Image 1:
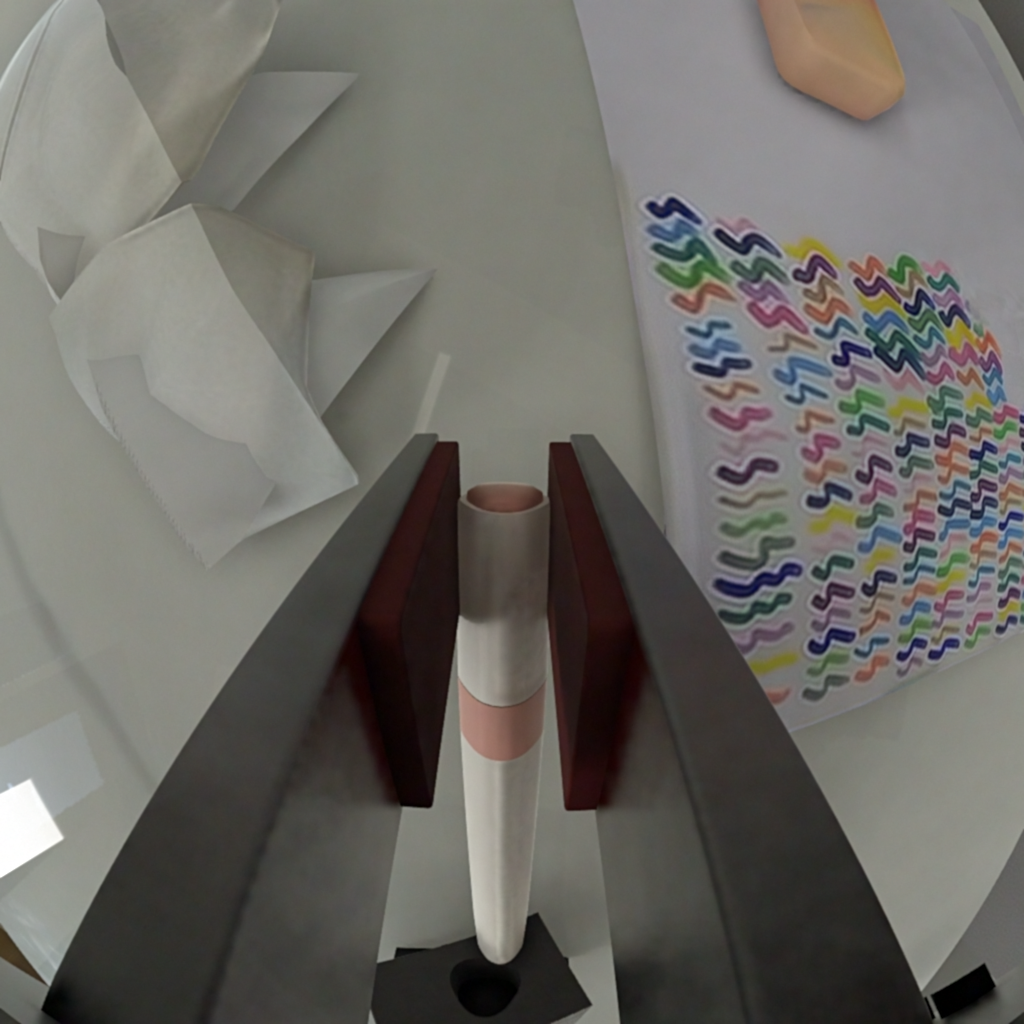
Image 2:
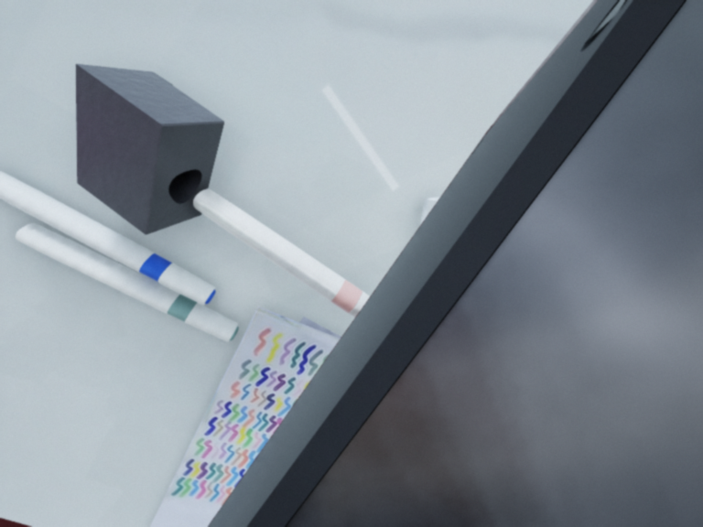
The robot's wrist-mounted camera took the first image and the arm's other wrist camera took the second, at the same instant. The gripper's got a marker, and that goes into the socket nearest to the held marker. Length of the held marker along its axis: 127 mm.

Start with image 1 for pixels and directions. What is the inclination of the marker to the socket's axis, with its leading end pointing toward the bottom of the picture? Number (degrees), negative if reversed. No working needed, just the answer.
9.0

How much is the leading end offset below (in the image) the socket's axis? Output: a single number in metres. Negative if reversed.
-0.0123
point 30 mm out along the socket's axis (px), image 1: [480, 960]
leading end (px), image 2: [199, 197]
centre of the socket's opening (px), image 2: [185, 186]

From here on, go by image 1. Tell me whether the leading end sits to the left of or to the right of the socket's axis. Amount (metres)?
0.0039 m right

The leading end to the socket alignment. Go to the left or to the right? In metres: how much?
0.0039 m left
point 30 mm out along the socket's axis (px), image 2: [235, 222]
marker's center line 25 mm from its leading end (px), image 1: [500, 905]
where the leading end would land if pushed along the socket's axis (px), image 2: [198, 196]
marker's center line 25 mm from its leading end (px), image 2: [241, 225]
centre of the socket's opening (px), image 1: [485, 984]

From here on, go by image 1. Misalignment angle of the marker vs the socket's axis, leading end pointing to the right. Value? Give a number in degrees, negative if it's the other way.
-0.4

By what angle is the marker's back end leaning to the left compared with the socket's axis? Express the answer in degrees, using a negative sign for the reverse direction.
-0.4
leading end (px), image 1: [500, 945]
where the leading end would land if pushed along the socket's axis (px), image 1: [500, 946]

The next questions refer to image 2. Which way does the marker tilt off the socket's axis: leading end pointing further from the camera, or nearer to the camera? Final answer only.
nearer
